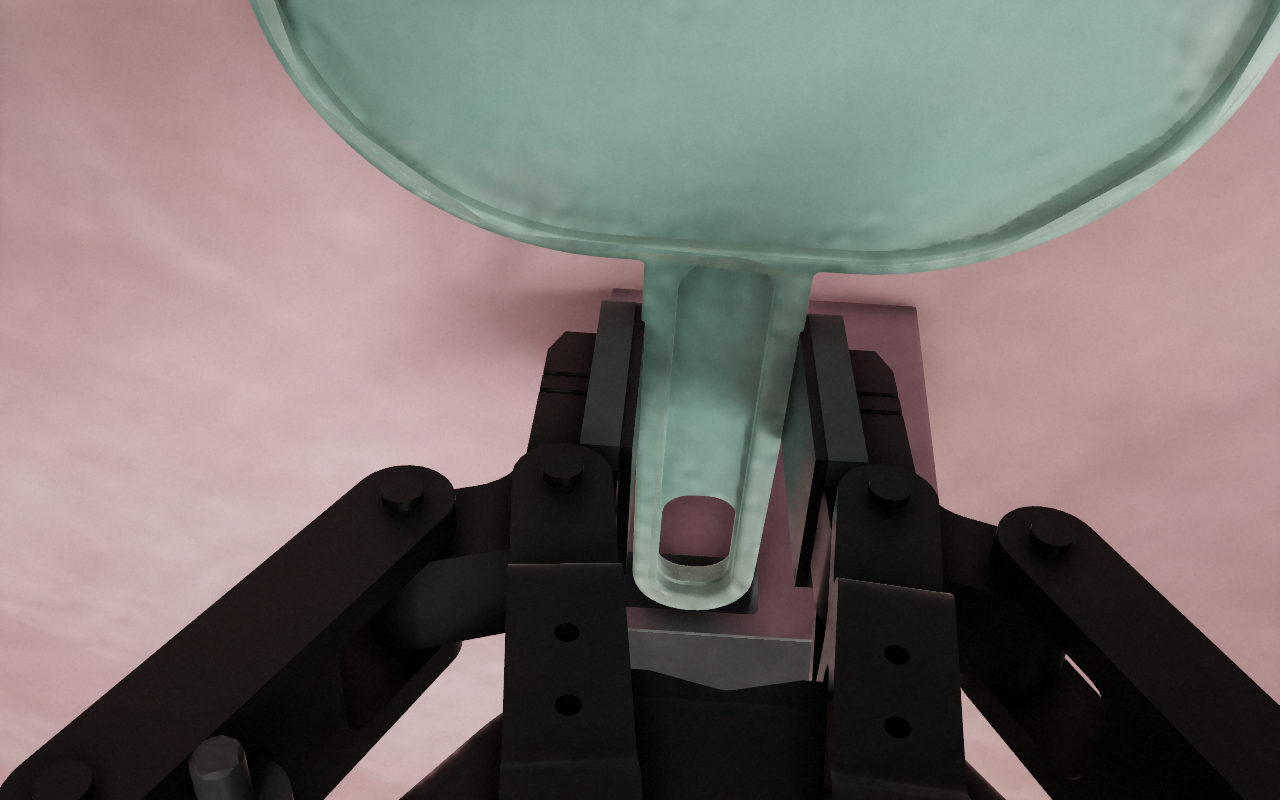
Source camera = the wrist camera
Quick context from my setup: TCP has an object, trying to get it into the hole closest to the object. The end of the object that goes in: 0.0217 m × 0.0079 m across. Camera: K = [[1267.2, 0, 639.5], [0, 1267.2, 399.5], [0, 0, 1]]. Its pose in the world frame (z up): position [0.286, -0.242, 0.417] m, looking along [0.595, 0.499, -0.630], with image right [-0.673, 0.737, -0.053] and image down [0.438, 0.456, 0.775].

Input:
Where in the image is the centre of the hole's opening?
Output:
(689, 582)

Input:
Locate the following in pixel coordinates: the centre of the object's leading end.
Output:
(689, 595)

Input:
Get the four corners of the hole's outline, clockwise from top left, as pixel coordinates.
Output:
(622, 551), (757, 559), (758, 615), (619, 606)

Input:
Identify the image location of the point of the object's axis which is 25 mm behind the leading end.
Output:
(699, 505)

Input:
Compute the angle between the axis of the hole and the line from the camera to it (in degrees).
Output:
31

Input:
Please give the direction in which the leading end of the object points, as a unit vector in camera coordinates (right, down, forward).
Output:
[-0.04, 0.72, 0.70]

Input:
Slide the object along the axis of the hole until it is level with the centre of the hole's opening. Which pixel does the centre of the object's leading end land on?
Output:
(687, 604)

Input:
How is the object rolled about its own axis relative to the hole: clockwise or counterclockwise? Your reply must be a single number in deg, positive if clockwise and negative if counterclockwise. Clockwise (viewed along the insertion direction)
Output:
0

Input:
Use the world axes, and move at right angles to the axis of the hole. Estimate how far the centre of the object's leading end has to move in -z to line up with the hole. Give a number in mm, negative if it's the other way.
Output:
4.7

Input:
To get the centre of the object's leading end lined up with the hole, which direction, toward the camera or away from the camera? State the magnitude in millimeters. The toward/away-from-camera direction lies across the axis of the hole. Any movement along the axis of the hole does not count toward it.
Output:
4.7 mm away

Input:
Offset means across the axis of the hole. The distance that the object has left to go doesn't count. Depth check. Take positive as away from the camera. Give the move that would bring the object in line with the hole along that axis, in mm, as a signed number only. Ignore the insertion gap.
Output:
+4.7

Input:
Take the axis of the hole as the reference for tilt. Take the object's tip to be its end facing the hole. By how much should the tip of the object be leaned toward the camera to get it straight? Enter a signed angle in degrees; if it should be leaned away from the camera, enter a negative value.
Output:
-7°

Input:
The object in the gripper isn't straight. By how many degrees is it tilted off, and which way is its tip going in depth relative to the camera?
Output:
7°, tip toward the camera

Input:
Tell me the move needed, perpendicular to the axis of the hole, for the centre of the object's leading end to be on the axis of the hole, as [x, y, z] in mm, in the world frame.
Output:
[-0.1, 0.1, -4.7]

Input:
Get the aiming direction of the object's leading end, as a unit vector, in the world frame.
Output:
[0.76, 0.64, 0.12]
